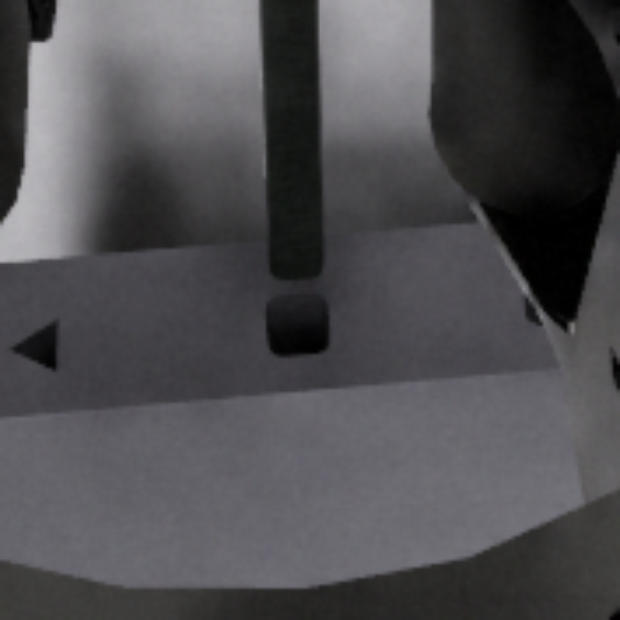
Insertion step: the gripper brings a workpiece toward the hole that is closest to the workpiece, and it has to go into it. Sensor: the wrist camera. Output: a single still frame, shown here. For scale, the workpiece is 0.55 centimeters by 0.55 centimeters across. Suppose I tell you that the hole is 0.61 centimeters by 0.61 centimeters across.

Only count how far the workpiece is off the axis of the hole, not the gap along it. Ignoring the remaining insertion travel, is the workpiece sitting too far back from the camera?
Yes.
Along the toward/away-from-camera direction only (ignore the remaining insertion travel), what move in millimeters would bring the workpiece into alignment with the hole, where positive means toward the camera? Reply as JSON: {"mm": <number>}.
{"mm": 6.4}
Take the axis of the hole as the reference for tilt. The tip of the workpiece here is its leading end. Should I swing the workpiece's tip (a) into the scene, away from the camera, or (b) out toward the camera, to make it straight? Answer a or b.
b
